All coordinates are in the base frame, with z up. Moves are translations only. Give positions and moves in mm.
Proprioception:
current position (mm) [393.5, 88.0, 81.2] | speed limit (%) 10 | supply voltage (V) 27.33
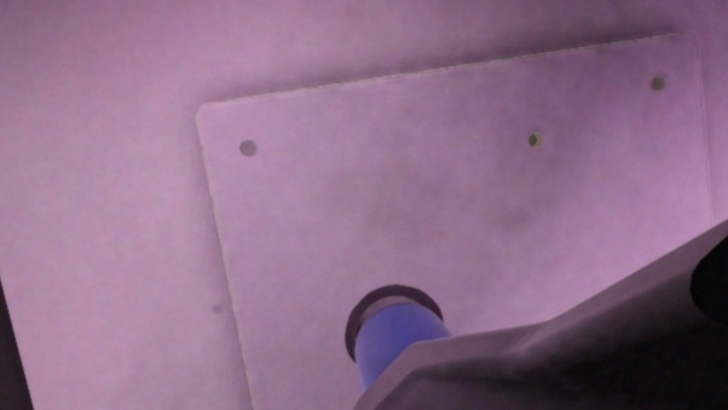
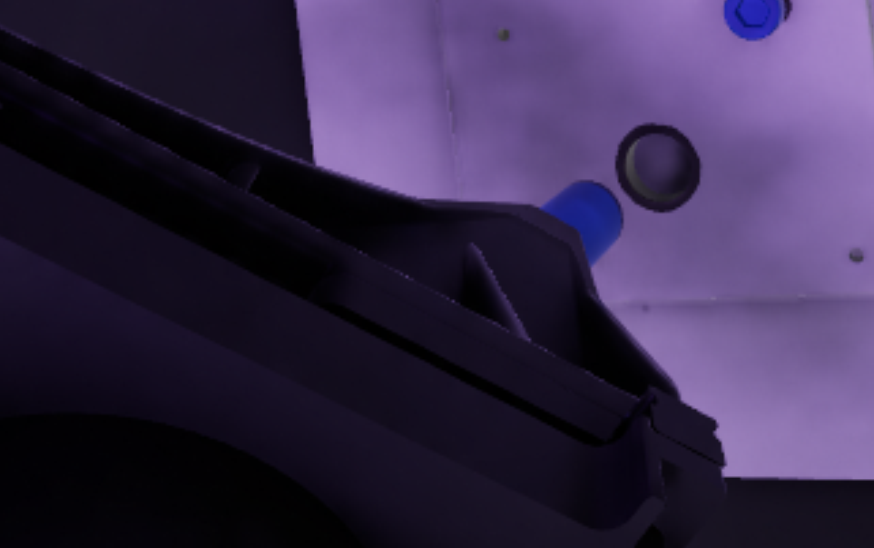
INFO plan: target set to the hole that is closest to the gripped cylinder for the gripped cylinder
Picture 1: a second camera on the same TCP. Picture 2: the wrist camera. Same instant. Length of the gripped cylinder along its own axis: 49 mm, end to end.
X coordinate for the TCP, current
393.5

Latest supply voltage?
27.33 V
